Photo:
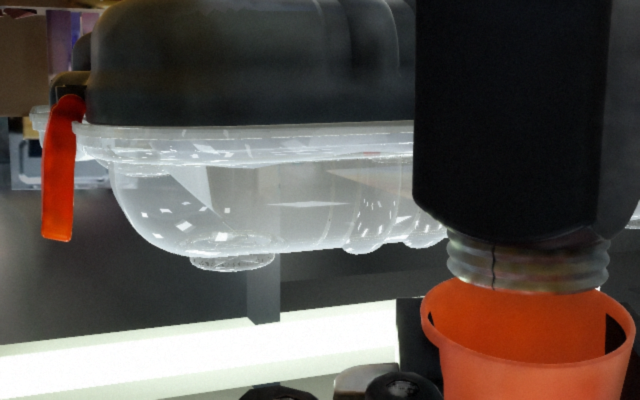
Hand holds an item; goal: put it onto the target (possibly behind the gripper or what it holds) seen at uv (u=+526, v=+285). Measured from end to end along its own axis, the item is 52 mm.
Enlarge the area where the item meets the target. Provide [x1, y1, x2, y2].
[270, 30, 640, 400]
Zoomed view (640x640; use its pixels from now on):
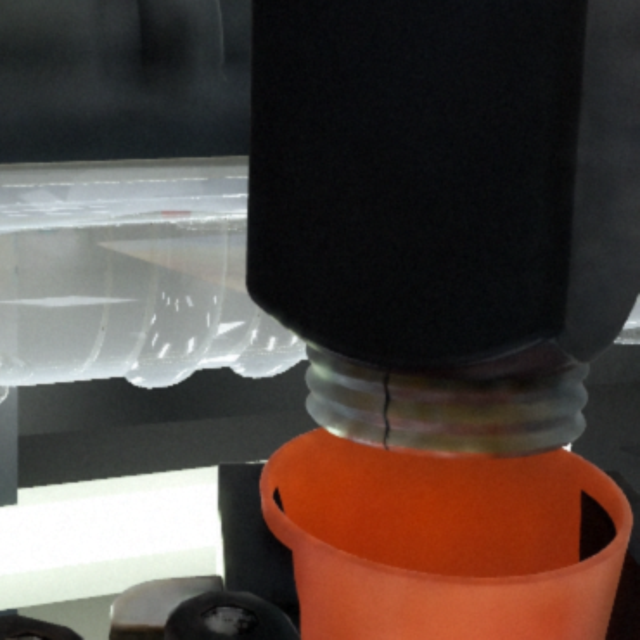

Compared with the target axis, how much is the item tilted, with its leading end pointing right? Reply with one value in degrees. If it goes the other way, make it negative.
1

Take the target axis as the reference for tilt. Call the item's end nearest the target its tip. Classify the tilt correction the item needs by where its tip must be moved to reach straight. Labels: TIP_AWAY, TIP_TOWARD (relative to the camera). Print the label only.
TIP_AWAY

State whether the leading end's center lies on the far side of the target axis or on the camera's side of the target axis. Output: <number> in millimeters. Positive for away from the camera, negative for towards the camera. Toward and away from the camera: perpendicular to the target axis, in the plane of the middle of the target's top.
-3.1

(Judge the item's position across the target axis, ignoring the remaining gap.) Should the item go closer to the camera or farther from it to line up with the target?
Farther

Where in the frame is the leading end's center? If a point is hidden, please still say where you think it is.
(440, 484)

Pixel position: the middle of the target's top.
(443, 442)

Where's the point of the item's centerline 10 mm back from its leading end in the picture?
(435, 563)

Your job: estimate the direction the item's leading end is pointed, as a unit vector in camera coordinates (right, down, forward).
[-0.03, -0.95, -0.30]

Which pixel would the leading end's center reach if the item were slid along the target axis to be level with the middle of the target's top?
(442, 449)
